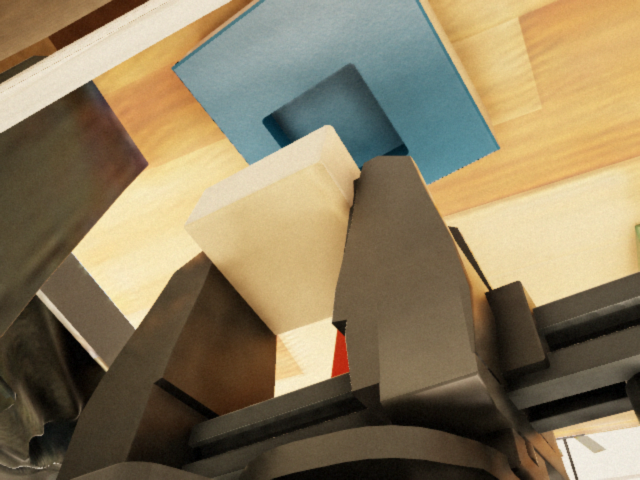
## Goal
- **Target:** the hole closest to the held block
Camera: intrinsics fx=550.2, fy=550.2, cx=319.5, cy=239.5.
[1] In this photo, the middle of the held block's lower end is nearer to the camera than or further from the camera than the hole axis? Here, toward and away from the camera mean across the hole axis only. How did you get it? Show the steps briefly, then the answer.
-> Leading end at (305, 216), hole at (335, 136)
Gap along the axis ≈ 56.5 mm
Pushed straight in, it lands at (334, 108)
Its miss has a component of 27.0 px nearer to the camera
Scale that way ≈ 3.29 px/mm
Offset = 27.0 / 3.29 = 8.2 mm
Answer: Nearer
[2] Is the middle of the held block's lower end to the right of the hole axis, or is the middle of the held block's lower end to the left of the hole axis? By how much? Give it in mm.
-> Left, 2.1 mm
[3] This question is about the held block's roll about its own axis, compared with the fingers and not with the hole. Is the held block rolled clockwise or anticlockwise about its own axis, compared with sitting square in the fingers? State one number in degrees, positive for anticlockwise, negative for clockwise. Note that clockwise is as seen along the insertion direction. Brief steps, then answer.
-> Across its leading end, its midline runs from (263, 157) to (343, 269)
Square in the fingers, that would run from (261, 157) to (345, 269)
So it's rolled about 1° clockwise
Answer: -1
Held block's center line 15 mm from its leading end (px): (293, 263)
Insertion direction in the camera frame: [0.12, -0.57, 0.81]
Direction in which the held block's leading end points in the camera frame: [0.12, -0.57, 0.81]
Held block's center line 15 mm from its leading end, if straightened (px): (293, 262)
